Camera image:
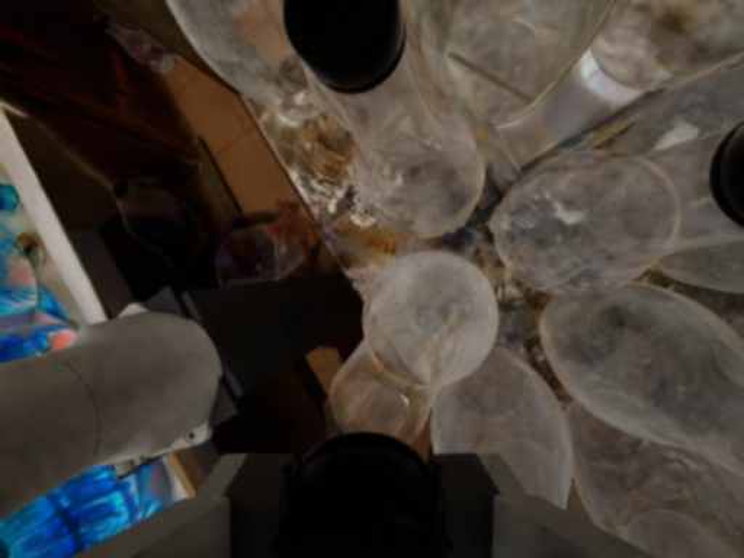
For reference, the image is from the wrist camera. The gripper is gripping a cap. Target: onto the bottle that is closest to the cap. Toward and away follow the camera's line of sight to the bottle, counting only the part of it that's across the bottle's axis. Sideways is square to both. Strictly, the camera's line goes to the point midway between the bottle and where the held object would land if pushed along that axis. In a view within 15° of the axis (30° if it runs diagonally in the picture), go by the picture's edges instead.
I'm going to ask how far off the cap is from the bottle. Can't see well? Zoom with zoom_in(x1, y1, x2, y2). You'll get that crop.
zoom_in(190, 248, 500, 558)
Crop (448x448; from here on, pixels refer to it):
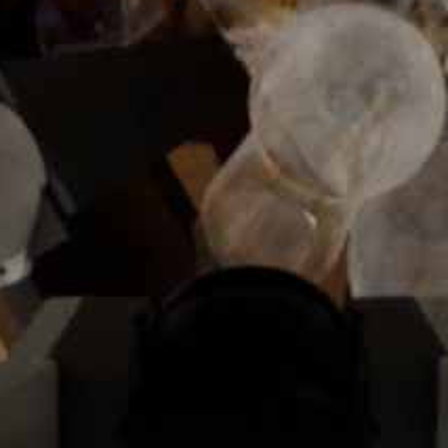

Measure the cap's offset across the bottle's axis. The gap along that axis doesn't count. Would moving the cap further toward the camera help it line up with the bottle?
Yes

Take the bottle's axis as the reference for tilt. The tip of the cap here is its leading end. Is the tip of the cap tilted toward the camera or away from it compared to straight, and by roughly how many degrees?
Toward the camera, 7.8°

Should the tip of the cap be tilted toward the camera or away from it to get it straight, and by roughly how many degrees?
Away from the camera, 7.8°

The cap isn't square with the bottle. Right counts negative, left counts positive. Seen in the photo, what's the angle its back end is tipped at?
-19.5°

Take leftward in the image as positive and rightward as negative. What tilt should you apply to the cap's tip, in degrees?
-19.5°

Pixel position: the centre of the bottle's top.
[255, 248]

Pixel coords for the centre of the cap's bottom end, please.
[249, 345]

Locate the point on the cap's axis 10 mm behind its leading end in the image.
[249, 408]

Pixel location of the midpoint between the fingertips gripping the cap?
[248, 337]

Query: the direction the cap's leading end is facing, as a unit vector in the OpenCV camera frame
[-0.02, -0.32, 0.95]

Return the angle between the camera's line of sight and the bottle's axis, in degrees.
27.5

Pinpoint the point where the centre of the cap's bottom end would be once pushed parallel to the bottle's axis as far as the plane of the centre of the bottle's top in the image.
[273, 290]

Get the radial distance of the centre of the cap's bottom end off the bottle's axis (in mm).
8.1
